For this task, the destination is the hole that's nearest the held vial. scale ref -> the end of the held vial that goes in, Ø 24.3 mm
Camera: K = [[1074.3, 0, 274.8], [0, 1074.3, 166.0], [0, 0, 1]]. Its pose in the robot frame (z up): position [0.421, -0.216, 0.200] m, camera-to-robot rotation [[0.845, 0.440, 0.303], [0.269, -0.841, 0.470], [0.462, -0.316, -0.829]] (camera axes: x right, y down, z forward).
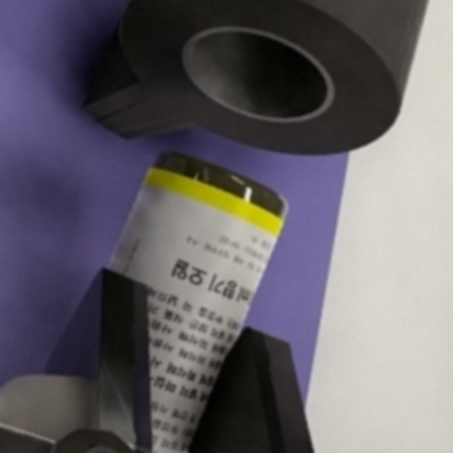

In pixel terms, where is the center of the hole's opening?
[257, 76]
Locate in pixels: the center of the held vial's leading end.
[224, 176]
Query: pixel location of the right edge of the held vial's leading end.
[290, 202]
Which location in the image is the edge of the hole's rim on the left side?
[188, 52]
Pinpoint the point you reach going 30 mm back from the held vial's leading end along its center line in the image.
[155, 346]
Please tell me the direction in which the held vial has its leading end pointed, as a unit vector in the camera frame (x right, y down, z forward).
[0.37, -0.92, 0.14]
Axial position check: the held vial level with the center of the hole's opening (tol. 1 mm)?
no
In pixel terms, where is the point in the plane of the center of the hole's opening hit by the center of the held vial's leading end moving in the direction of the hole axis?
[258, 76]
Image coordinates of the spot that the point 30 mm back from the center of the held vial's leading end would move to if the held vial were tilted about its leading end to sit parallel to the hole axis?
[167, 341]
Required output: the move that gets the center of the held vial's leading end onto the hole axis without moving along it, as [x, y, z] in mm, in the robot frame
[-0.2, 0.0, -0.3]
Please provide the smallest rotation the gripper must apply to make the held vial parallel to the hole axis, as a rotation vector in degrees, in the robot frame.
[-20, 0, -3]
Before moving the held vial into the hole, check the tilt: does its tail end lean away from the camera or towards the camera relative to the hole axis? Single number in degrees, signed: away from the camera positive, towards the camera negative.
20.0
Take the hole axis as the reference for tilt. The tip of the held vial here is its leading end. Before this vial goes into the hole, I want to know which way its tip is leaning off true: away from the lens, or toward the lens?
Toward the lens
